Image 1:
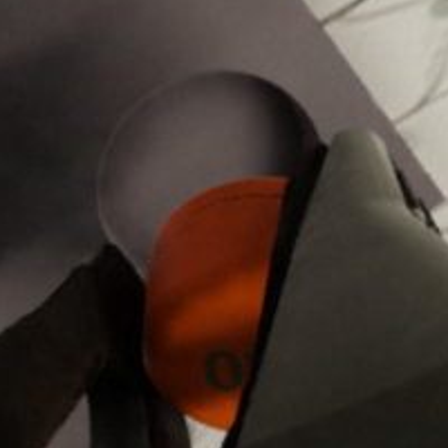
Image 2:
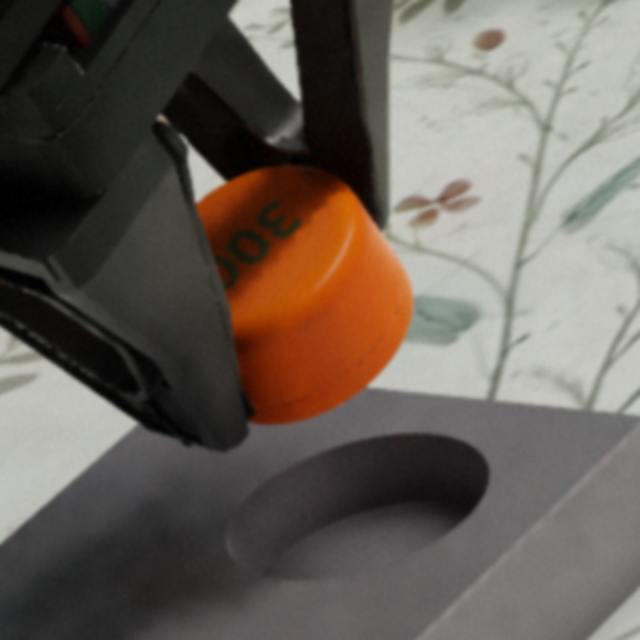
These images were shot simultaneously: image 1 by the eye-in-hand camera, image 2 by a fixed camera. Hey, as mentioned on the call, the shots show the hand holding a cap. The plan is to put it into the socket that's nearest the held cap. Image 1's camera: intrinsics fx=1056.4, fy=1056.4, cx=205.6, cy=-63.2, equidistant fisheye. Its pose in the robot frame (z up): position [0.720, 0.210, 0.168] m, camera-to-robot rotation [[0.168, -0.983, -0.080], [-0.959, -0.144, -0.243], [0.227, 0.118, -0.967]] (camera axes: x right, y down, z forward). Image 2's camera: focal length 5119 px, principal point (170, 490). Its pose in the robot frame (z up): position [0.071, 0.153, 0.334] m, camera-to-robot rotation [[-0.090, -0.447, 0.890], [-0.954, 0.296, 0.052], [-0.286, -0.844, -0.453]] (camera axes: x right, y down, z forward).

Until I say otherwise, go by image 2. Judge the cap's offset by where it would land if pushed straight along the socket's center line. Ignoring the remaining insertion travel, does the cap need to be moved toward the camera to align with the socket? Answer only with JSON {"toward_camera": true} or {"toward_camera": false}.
{"toward_camera": false}
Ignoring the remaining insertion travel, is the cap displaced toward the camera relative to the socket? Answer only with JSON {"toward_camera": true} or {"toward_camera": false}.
{"toward_camera": true}
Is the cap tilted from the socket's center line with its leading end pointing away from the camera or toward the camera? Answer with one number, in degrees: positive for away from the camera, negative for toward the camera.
18
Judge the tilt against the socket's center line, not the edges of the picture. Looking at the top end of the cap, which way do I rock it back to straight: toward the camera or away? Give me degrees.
Away from the camera, 18°
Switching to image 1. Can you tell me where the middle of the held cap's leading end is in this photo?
(264, 269)
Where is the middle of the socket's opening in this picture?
(213, 184)
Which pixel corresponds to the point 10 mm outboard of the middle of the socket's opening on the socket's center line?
(229, 207)
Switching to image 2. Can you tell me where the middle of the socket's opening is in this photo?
(357, 505)
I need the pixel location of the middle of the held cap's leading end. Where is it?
(306, 332)
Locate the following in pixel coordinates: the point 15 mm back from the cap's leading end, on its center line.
(259, 260)
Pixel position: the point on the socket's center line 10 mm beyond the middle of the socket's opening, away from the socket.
(336, 441)
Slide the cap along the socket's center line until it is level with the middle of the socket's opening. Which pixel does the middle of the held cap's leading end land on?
(363, 510)
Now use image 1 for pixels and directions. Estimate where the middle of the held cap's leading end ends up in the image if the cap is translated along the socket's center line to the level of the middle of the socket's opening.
(215, 196)
